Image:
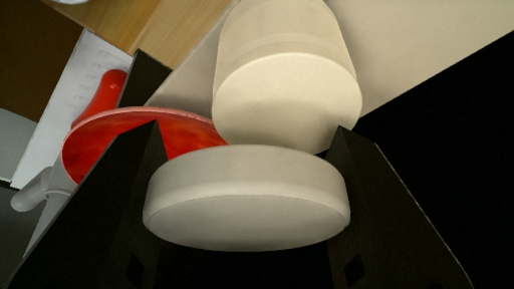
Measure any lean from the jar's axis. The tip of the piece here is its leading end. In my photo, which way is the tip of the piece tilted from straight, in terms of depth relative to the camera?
Toward the camera
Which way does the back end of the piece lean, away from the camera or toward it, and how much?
Away from the camera, 6 degrees.
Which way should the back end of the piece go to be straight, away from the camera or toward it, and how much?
Toward the camera, 6 degrees.
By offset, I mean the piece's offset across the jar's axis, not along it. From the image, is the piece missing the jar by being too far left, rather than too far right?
Yes
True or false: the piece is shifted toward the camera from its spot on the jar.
False
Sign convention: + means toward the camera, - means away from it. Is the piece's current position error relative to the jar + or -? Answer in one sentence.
The error is -.
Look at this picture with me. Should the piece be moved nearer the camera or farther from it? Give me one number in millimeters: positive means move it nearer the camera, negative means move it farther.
+6 mm
